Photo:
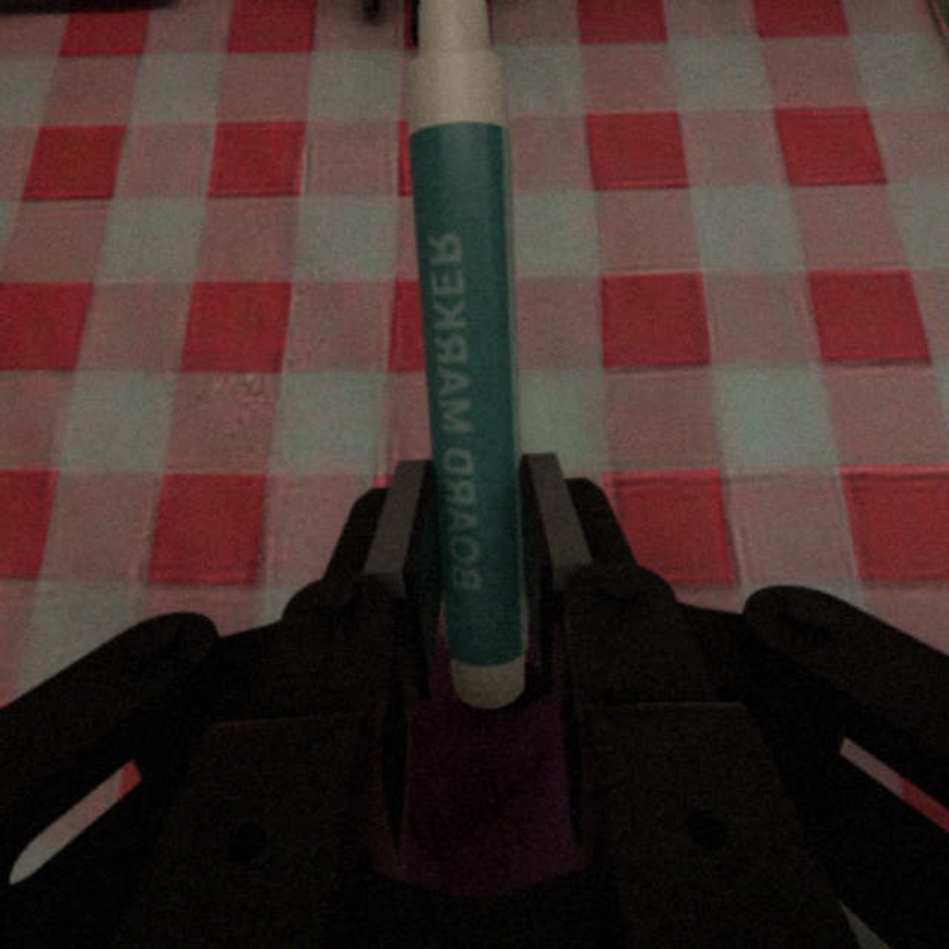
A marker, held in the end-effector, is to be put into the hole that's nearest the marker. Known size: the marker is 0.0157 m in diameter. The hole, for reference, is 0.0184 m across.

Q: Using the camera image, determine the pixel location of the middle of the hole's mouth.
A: [502, 683]
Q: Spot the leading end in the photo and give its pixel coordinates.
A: [489, 688]
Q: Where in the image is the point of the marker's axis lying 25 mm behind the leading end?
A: [482, 570]
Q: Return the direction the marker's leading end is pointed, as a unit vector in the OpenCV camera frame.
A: [0.05, 0.97, 0.25]
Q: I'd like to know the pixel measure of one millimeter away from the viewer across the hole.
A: 2.8
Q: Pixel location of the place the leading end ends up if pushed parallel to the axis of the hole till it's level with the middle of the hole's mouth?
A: [489, 698]
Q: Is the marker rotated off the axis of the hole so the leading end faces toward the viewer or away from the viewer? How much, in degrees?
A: 1° away
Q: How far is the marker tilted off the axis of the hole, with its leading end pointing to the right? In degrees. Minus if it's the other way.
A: 0
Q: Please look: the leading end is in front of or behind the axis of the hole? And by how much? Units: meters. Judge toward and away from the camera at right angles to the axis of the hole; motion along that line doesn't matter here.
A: 0.0049 m in front
